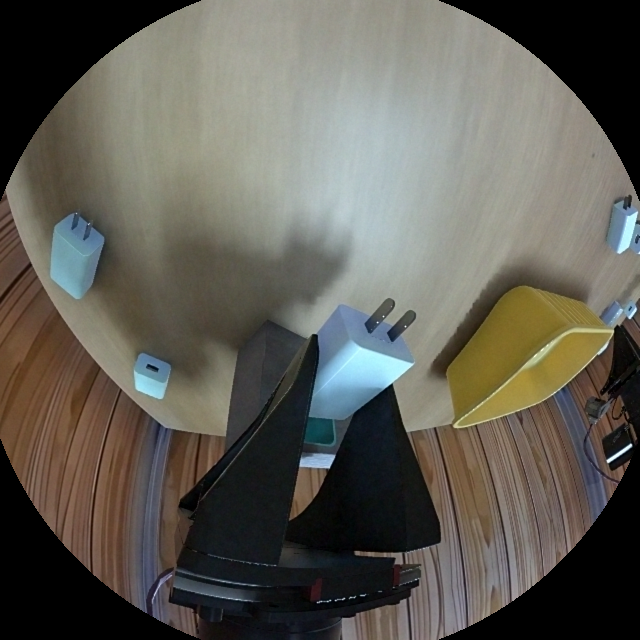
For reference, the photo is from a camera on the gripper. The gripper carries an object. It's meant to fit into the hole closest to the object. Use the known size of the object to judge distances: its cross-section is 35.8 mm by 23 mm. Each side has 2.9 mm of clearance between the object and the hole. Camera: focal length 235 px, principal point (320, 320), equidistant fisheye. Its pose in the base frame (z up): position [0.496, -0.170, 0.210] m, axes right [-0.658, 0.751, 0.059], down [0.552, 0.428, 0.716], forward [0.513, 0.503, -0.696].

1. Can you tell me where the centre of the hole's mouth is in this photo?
(307, 419)

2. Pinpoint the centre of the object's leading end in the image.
(315, 397)

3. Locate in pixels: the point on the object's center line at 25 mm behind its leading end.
(345, 369)

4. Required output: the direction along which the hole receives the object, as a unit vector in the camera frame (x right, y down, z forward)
[-0.66, 0.55, 0.51]

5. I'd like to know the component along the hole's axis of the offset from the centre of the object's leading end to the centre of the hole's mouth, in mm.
25

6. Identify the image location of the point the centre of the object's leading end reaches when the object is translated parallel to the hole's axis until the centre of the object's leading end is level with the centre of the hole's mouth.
(286, 412)

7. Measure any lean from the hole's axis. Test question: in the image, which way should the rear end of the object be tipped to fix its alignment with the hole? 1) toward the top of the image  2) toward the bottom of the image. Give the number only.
2

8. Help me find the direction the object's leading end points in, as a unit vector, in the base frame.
[0.98, 0.15, 0.12]

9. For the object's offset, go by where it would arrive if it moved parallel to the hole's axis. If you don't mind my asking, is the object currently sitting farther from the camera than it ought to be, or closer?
closer

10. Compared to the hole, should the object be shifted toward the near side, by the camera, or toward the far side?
Toward the far side, 13 mm.

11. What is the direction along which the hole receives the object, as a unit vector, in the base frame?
[1.00, 0.00, 0.00]

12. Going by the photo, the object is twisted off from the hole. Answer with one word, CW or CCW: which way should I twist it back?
CW

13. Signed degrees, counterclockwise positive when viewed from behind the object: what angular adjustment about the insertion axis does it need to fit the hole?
-2.6

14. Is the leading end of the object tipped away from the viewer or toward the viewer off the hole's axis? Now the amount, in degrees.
3.5 deg away

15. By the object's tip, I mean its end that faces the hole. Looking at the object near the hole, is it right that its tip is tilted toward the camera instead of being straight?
No

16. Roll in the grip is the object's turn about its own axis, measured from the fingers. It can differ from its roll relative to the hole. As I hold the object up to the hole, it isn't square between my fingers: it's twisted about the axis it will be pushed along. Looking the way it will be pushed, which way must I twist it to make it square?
Clockwise

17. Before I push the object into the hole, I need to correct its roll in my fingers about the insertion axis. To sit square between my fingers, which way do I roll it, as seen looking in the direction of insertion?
Clockwise

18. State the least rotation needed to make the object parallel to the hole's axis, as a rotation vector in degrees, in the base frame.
[0, 7, -8]

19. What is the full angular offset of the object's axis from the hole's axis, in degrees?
10.8
